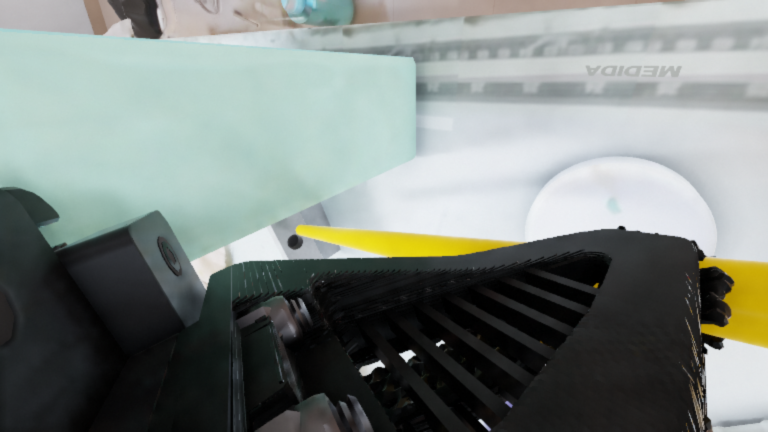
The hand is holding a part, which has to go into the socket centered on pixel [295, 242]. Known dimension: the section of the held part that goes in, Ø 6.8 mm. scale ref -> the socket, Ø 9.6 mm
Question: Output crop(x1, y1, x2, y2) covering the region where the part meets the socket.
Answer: crop(250, 170, 350, 270)
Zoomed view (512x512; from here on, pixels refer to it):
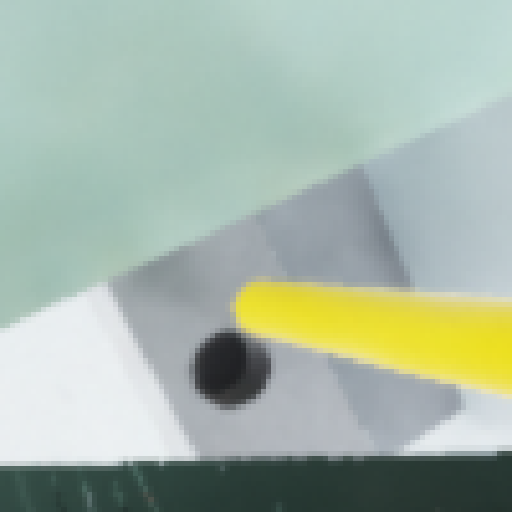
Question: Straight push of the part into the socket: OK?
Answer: No. Swing the part's back end 12 degrees to the left, pivoting on its leading end. Shift the part 8.5 mm toward the bottom of the picture. Then push it straight in.
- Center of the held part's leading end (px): [260, 307]
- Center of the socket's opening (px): [231, 368]
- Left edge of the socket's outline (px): [191, 370]
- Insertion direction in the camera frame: [-0.44, -0.02, 0.90]
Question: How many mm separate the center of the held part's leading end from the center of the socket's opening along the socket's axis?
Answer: Hard to tell when looking along the axis: roughly 3 to 24 mm. A side view would settle it.
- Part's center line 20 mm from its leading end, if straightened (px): [301, 319]
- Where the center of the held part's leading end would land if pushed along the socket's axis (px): [233, 299]
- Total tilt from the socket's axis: 12 degrees
